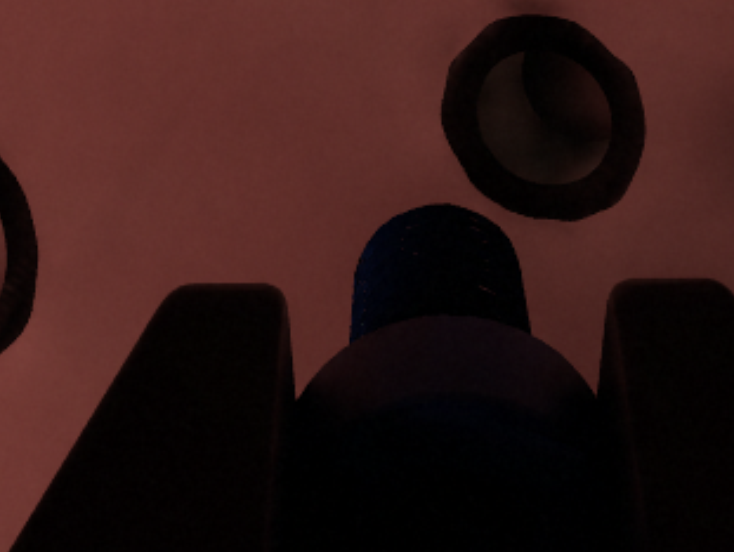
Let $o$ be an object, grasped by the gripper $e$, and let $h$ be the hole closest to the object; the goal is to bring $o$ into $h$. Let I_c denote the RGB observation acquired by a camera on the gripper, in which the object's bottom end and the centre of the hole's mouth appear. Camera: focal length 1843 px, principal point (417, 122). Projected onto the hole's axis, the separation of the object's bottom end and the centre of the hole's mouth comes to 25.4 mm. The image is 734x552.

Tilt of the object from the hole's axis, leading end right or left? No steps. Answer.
left

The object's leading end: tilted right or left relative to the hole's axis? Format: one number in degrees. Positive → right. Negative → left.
-21

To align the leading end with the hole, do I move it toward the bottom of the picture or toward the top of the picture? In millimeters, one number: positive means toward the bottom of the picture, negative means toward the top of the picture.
-0.4

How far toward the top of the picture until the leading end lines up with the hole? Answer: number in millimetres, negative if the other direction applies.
0.4
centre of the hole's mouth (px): (541, 120)
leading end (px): (438, 279)
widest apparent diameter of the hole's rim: 144 px
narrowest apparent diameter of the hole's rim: 130 px
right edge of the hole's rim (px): (612, 127)
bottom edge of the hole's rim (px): (540, 188)
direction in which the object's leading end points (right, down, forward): [-0.01, -0.27, 0.96]
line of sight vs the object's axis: 21°
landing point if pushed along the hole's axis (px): (580, 130)
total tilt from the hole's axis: 21°
